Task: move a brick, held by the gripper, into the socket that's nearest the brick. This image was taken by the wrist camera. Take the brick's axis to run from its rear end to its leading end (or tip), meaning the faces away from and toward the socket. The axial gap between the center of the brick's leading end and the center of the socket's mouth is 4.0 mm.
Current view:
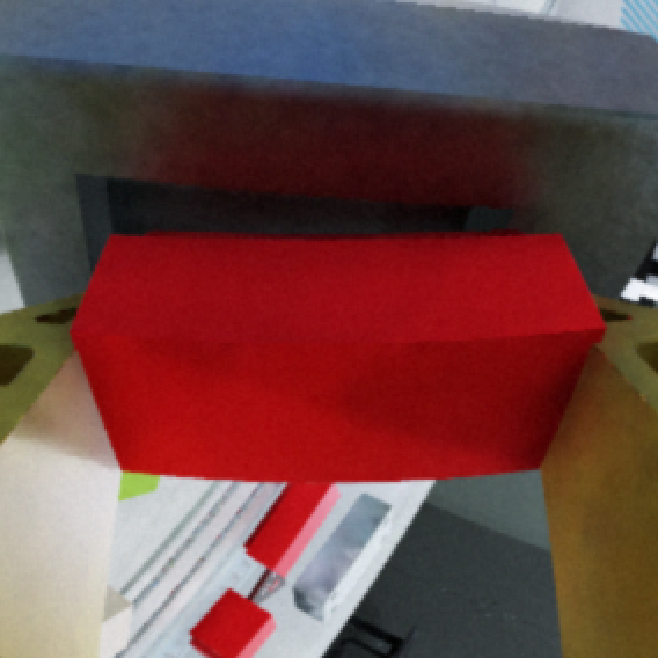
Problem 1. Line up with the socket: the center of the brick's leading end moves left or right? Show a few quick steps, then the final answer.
Leading end at [334, 299], socket at [288, 269]
Gap along the axis ≈ 4.0 mm
Pushed straight in, it lands at [333, 279]
Its miss has a component of 45.4 px right
Scale that way ≈ 6.34 px/mm
Offset = 45.4 / 6.34 = 7.2 mm
Final answer: left
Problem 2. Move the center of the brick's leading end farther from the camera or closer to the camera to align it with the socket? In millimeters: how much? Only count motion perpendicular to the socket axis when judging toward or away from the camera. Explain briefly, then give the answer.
Leading end at [334, 299], socket at [288, 269]
Gap along the axis ≈ 4.0 mm
Pushed straight in, it lands at [333, 279]
Its miss has a component of 11.1 px farther from the camera
Scale that way ≈ 4.01 px/mm
Offset = 11.1 / 4.01 = 2.8 mm
Final answer: closer, 2.8 mm
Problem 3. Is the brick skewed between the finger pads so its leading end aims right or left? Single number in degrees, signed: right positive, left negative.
0
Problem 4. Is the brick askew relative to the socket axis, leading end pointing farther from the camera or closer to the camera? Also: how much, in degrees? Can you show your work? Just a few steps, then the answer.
If it were straight, the brick would be seen about 52° from end-on
It's seen about 43° from end-on
Its rear end leans 52 - 43 = 9° closer to the camera, so its leading end points farther from the camera
Final answer: farther, 9 degrees
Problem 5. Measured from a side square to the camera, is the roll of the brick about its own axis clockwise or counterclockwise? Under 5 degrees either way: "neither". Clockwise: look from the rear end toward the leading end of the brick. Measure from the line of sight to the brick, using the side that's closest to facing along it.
neither
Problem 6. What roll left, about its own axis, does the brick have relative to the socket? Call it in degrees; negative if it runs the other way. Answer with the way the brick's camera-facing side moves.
7
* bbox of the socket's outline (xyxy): [74, 172, 514, 334]
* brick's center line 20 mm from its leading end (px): [337, 400]
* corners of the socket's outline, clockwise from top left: [74, 172], [514, 208], [456, 334], [98, 308]
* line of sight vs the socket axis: 50 degrees
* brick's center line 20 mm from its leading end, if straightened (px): [339, 412]
